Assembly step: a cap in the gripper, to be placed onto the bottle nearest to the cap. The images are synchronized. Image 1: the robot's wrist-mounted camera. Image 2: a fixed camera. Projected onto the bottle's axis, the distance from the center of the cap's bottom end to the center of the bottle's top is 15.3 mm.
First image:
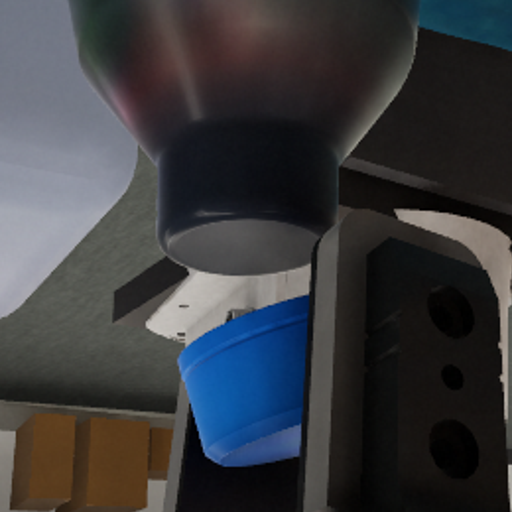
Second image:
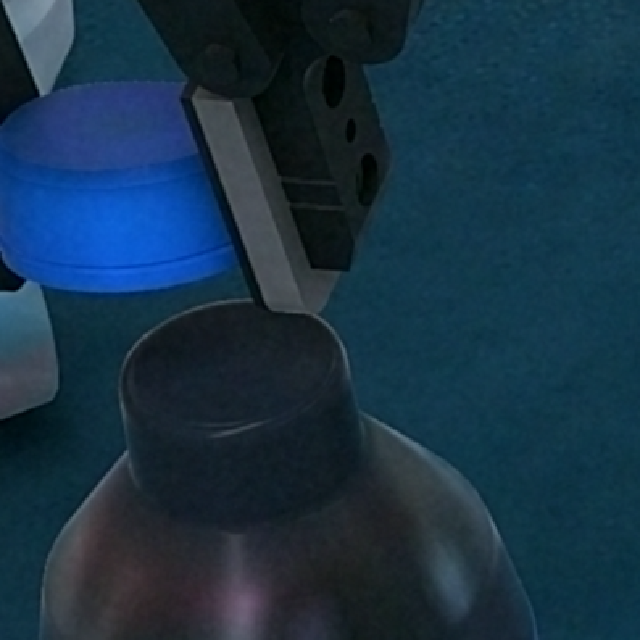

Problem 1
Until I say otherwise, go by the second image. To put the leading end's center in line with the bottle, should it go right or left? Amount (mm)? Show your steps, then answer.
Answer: Leading end at (143, 236), bottle at (229, 361)
Gap along the axis ≈ 15.3 mm
Pushed straight on, it lands at (162, 336)
Its miss has a component of 61.8 px left
Scale that way ≈ 8.23 px/mm
Offset = 61.8 / 8.23 = 7.5 mm
=> 7.5 mm right
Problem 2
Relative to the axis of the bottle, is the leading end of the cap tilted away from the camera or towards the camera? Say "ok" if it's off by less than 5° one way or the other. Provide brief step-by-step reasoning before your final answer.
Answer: Leading end at (143, 236)
10 mm back along its center line: (133, 159)
If it were straight, that would be at (130, 169)
The difference has a component of 11.1 px away from the camera
At about 4.77 px/mm, that's 11.1 / 4.77 = 2.3 mm
Its back end leans asin(2.3 / 10) = 13° that way, so its leading end points towards the camera
=> towards
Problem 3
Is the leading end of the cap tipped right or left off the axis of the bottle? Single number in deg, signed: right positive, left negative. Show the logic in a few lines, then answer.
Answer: Leading end at (143, 236)
10 mm back along its center line: (133, 159)
If it were straight, that would be at (130, 169)
The difference has a component of 4.5 px right
At about 8.4 px/mm, that's 4.5 / 8.4 = 0.5 mm
Its back end leans asin(0.5 / 10) = 3° that way, so its leading end points left
=> -3
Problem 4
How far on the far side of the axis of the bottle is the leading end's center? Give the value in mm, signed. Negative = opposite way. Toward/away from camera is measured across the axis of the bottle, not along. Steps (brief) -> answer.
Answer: The second image: leading end at (143, 236), bottle at (229, 361)
The first image: leading end at (299, 329), bottle at (247, 248)
Let g be the gap along the axis, d the offset away from the second image's camera, and s the offset to the right in the second image
s ≈ -7.5 mm
In the second image it looks 16.6 mm out along the axis: 0.8 g + 0.6 d = 16.6
In the first image it looks 7.1 mm across the axis (right is positive): 1.0 d + 0.04 s = 7.1
Solving: g = 15.2 mm, d = 7.4 mm
=> 7.4
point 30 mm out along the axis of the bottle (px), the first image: (250, 448)
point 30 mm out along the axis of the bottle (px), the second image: (193, 161)
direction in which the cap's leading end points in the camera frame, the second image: [0.08, 0.91, 0.40]
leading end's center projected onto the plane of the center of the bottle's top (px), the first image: (296, 227)
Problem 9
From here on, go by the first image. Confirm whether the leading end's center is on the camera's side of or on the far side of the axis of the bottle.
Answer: camera's side
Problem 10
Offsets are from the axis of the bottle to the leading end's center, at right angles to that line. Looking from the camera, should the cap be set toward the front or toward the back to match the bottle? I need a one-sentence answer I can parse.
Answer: It should be set toward the back.
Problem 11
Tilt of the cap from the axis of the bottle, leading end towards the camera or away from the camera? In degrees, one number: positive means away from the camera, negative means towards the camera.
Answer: -3
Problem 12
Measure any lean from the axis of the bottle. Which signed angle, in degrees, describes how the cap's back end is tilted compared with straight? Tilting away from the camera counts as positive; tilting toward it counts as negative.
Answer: +3°
